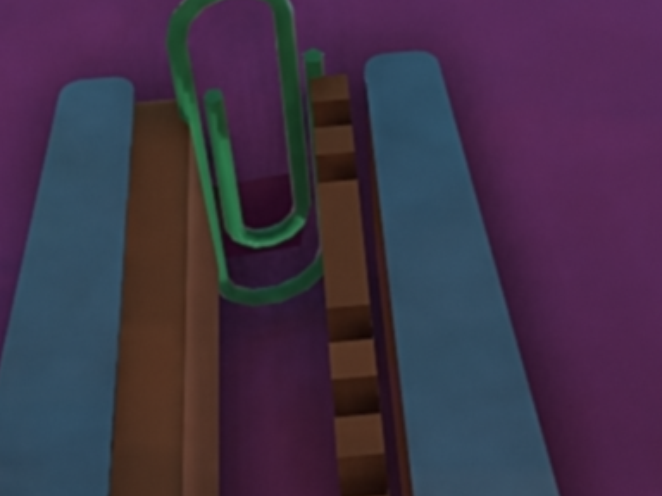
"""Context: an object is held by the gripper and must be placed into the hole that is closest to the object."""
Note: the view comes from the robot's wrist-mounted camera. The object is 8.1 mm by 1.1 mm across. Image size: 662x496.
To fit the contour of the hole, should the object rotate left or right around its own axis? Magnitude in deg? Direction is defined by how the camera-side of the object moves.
15° left

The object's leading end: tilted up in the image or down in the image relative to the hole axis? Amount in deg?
13° down

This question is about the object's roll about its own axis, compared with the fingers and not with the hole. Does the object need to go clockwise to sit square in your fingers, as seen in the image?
Yes

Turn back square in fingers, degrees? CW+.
+14°

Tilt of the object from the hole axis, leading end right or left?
left

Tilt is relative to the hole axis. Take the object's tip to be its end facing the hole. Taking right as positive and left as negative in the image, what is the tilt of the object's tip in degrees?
-9°

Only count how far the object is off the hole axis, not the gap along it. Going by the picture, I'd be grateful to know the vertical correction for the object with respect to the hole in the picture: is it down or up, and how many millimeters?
Up, 6 mm

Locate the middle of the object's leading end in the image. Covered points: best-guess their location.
[279, 298]

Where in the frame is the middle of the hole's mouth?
[216, 222]

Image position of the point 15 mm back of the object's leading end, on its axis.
[260, 154]

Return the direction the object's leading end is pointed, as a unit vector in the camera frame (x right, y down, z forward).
[0.03, 0.66, 0.75]

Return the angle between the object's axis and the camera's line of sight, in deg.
33

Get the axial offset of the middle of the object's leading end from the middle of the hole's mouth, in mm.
1

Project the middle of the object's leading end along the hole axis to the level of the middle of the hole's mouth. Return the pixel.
[283, 304]

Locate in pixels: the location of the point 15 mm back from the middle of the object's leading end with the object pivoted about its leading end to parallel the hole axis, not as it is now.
[212, 208]

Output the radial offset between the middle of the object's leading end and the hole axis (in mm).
8
